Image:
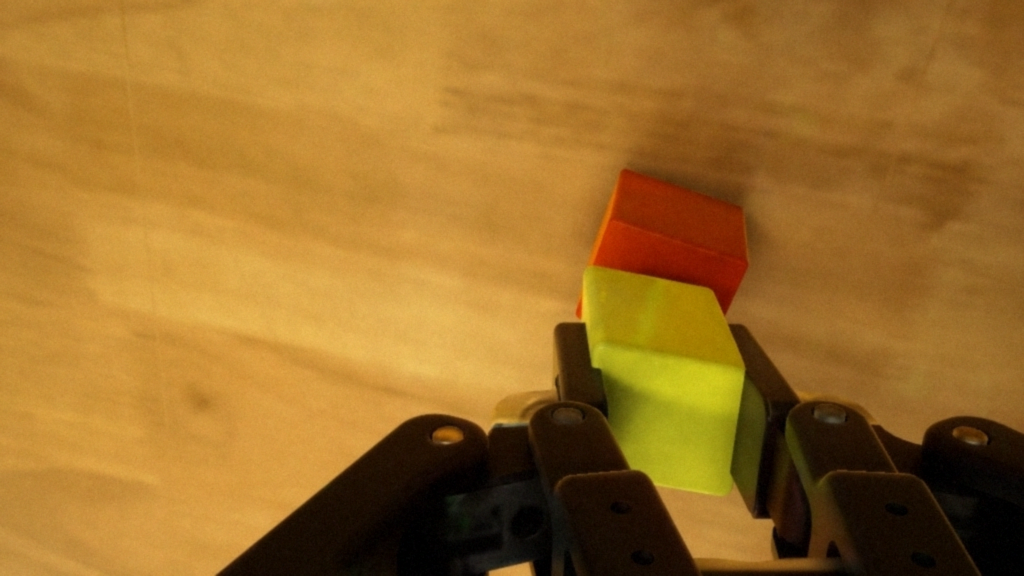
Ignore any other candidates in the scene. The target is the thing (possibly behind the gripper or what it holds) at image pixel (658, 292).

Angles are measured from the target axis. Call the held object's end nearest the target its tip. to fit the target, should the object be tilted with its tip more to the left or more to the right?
right

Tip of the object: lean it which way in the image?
Right

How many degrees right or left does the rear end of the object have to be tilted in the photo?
10° left.

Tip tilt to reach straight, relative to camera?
3° toward the camera.

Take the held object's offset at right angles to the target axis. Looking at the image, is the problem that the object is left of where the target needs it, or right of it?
It's left of it.

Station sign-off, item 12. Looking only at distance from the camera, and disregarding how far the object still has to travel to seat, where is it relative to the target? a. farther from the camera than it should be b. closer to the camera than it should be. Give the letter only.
a

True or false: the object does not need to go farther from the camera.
True

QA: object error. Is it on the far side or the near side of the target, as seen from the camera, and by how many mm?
Far side, 3.1 mm
